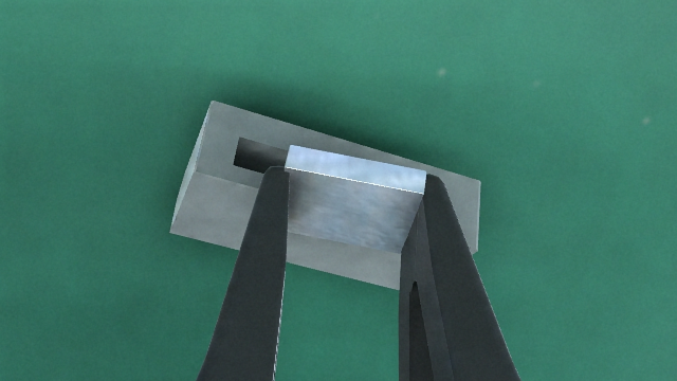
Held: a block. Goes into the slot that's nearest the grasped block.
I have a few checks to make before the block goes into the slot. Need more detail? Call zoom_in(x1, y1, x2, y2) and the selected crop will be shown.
zoom_in(140, 11, 510, 381)
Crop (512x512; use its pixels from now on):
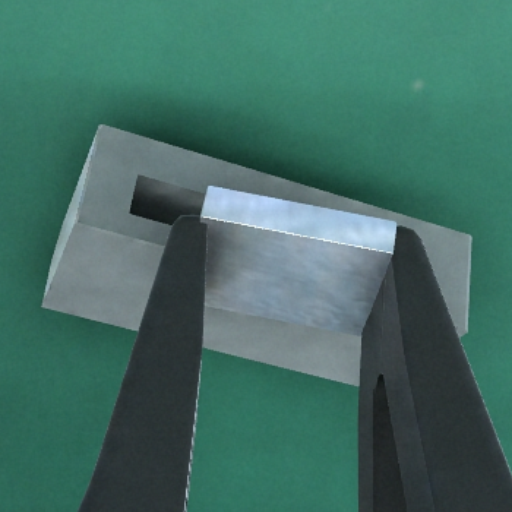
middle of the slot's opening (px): x=216, y=217
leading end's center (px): x=281, y=306
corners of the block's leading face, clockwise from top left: x=202, y=276, x=365, y=307, x=361, y=336, x=195, y=304
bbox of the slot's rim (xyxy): [128, 174, 298, 259]
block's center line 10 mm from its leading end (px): x=289, y=265
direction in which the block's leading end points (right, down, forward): [-0.09, 0.50, 0.86]
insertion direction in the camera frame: [-0.34, 0.39, 0.86]
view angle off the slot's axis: 30°
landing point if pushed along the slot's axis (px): x=267, y=319
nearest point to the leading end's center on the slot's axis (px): x=227, y=201

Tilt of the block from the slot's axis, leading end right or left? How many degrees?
14° right

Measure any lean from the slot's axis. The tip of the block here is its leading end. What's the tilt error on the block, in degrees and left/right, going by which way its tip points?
14° right

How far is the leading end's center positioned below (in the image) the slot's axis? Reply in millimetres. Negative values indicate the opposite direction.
12.8

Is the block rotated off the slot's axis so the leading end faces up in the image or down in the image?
down

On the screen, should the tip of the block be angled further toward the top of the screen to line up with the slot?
Yes

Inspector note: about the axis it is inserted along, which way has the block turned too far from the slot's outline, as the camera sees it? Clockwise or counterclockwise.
clockwise

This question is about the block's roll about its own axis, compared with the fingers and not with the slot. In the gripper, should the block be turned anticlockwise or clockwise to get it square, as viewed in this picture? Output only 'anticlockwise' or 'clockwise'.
anticlockwise

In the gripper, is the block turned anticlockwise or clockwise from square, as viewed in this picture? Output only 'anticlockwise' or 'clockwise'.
clockwise
